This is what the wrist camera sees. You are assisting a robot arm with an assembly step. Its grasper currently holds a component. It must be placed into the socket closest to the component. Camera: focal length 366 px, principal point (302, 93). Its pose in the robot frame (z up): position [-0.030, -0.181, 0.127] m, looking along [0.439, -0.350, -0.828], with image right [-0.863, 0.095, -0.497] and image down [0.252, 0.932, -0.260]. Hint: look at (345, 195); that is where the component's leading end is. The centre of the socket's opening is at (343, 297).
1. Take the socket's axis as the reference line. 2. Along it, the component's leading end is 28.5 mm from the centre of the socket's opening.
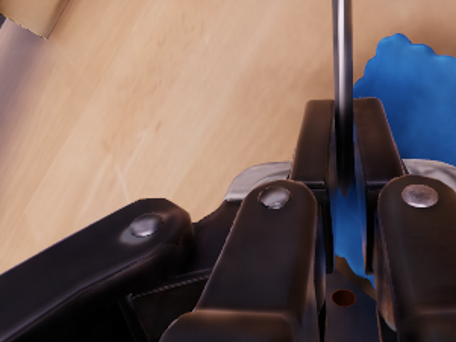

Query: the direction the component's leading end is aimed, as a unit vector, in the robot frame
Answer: [0.30, 0.82, -0.49]
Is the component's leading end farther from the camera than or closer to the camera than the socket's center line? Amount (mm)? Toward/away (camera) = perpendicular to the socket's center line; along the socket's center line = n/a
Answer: 2 mm farther
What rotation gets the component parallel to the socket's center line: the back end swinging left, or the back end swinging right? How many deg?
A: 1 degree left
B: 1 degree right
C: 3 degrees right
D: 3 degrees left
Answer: C
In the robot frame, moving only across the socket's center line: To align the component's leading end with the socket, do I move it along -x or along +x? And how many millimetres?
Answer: 1 mm -x
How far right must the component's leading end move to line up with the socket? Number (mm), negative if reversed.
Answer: 0
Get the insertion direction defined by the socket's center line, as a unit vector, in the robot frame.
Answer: [0.33, 0.85, -0.41]
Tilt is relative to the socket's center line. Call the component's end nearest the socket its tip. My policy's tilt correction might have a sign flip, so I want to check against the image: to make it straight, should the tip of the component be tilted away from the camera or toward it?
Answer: The tip should be tilted toward the camera.
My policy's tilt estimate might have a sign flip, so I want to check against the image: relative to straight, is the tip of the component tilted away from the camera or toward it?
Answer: The tip is tilted away from the camera.
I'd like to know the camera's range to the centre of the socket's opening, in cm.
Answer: 11.2 cm
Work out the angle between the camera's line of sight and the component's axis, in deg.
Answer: 59
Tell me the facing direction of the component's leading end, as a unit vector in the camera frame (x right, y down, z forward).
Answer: [0.06, 0.96, 0.26]
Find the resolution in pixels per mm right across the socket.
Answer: 3.8
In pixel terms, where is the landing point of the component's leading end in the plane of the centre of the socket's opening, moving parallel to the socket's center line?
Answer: (343, 292)
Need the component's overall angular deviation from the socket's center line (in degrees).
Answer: 6
